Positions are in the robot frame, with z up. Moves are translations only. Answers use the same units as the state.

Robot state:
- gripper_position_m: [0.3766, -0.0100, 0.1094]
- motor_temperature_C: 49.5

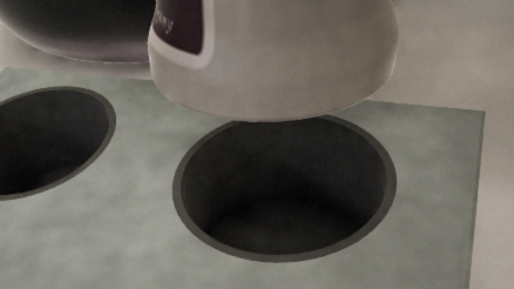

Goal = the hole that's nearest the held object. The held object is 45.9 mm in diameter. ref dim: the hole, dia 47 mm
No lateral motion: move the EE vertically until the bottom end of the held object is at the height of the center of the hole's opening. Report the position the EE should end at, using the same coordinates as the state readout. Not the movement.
[0.3766, -0.0100, 0.0794]
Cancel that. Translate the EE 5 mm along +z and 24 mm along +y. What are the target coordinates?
[0.3766, 0.0140, 0.1144]
